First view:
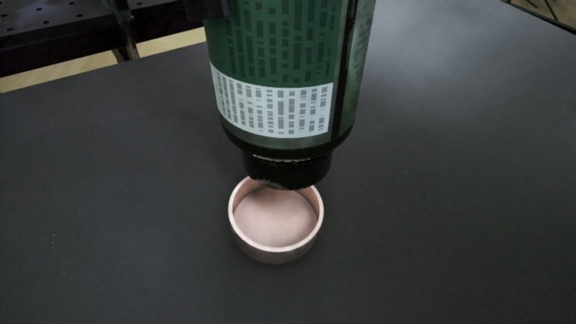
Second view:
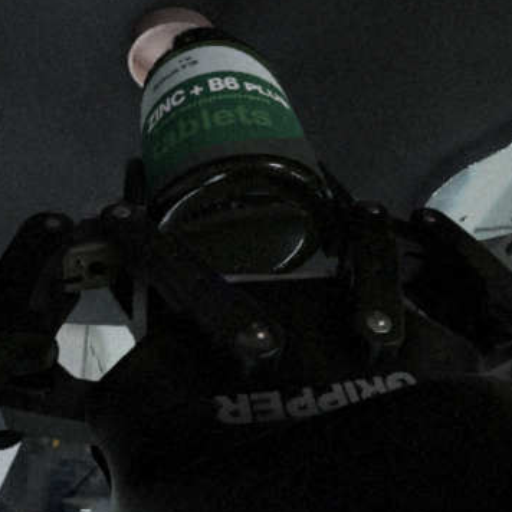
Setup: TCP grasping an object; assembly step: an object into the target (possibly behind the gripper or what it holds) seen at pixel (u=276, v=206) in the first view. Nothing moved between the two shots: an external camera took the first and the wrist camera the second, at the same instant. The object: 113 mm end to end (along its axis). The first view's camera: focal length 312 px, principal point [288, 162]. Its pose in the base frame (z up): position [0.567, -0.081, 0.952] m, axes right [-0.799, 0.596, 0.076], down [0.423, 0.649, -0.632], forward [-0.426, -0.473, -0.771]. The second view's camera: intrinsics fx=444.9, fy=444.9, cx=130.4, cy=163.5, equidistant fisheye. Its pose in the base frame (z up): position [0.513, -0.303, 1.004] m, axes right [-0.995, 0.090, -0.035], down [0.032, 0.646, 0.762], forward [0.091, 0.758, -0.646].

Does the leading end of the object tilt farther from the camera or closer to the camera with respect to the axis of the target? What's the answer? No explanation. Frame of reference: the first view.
closer
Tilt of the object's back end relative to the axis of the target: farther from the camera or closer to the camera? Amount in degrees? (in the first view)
8 degrees farther
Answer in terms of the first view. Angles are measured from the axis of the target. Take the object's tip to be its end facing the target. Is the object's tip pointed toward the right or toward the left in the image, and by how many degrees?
Toward the right, 5°
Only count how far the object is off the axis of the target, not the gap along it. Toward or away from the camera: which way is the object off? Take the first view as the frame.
Away from the camera
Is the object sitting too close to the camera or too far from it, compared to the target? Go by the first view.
Too far
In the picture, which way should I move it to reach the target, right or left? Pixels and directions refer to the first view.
left
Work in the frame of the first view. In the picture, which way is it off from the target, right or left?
right
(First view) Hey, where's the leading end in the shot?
[286, 158]
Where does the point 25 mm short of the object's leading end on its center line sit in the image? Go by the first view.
[287, 120]
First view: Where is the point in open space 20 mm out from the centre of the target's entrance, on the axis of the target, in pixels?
[278, 185]
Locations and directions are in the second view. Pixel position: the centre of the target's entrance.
[175, 62]
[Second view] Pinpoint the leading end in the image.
[203, 69]
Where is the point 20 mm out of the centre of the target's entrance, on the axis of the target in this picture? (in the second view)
[176, 85]
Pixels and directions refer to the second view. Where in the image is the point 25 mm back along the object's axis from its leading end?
[209, 94]
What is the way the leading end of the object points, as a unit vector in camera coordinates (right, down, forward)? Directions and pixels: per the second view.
[0.02, -0.65, 0.76]
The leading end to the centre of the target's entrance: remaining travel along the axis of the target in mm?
21 mm
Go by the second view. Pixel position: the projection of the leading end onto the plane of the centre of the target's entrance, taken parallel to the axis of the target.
[199, 45]
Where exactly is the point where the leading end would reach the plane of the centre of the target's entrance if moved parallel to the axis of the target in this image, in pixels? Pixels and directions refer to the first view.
[284, 181]
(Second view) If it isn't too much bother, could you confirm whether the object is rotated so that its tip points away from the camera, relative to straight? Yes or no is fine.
Yes
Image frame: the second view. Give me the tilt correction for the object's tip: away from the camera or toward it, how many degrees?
Toward the camera, 9°
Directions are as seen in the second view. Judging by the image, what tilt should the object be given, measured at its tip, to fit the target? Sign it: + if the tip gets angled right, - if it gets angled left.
2°
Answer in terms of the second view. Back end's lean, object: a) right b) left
a
